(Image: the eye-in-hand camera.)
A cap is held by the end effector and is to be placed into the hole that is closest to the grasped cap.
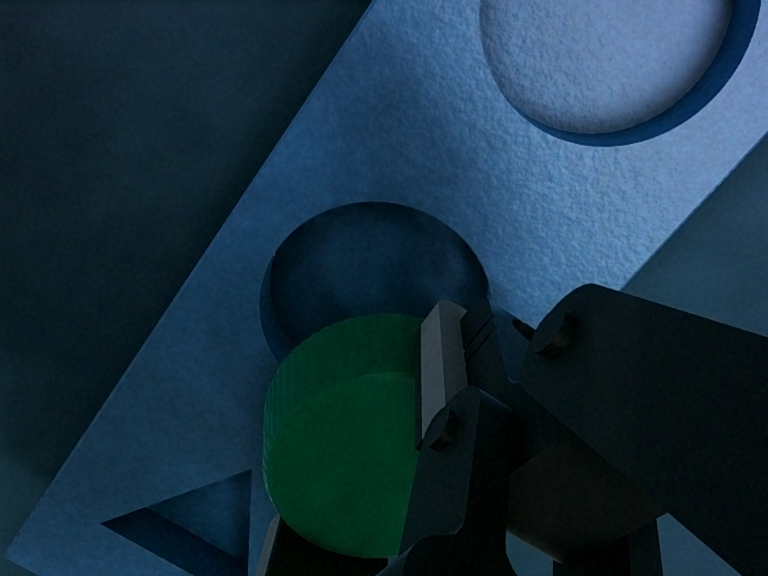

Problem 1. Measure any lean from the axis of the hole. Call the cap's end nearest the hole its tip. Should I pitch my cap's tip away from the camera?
Yes.
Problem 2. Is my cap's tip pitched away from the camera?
No.
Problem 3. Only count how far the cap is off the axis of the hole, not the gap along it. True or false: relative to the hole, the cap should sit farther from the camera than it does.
False
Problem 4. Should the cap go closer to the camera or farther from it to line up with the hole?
Closer
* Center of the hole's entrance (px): (375, 313)
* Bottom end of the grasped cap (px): (379, 410)
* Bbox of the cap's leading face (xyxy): [264, 312, 490, 496]
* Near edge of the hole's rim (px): (386, 202)
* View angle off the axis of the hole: 25°
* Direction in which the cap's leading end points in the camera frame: [-0.11, -0.47, 0.88]
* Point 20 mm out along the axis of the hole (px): (368, 367)
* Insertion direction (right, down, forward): [0.04, -0.39, 0.92]
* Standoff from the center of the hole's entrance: 6 mm
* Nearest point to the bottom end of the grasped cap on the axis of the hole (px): (373, 328)
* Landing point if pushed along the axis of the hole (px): (380, 393)
